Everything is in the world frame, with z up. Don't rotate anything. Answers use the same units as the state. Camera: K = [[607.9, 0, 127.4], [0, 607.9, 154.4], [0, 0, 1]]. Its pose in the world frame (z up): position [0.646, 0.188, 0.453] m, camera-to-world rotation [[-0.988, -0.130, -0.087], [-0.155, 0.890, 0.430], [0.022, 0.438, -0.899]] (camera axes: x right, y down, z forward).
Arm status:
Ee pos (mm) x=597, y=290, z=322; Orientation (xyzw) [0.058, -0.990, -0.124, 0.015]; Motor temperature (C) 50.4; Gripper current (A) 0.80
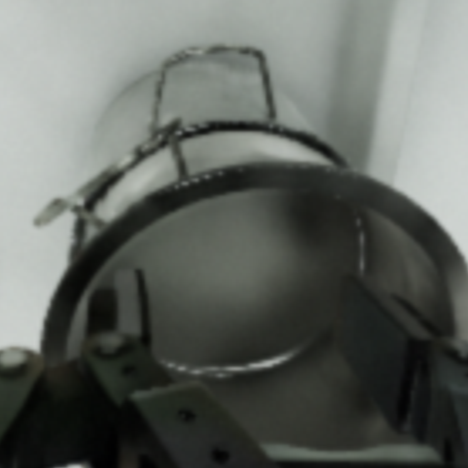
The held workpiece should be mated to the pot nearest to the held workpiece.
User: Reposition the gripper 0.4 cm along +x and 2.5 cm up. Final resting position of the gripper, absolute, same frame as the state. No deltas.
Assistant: x=601, y=290, z=347
